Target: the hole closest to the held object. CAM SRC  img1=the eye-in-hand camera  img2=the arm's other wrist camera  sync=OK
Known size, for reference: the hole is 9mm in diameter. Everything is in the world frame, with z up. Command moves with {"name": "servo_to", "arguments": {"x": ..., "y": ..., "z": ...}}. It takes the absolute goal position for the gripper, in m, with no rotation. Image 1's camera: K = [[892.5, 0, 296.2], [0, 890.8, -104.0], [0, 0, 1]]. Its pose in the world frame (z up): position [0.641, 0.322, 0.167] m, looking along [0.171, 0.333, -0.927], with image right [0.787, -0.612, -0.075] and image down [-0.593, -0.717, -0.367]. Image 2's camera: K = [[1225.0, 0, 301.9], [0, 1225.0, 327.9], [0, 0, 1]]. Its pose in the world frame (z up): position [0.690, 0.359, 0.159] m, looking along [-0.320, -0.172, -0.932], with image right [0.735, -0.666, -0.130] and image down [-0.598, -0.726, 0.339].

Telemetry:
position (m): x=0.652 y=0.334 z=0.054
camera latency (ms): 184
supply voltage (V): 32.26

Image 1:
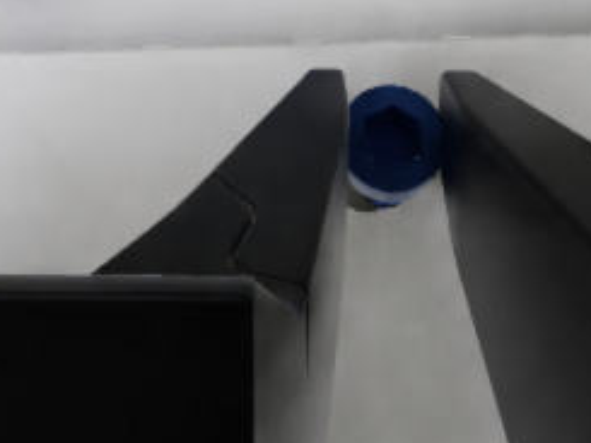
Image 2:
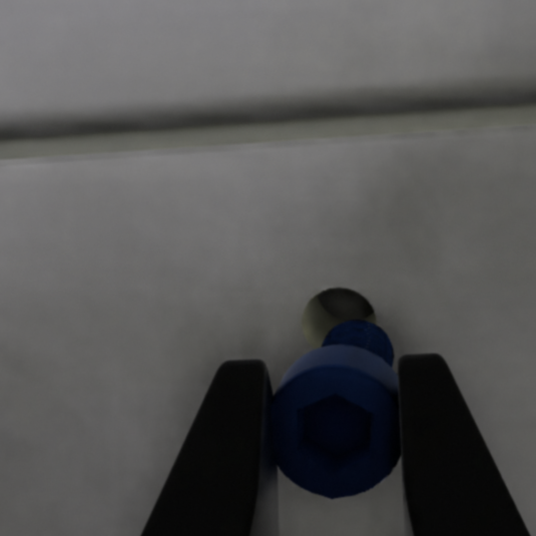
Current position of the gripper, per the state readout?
x=0.652 y=0.334 z=0.054

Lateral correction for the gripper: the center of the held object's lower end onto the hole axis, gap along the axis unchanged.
{"name": "servo_to", "arguments": {"x": 0.650, "y": 0.336, "z": 0.054}}
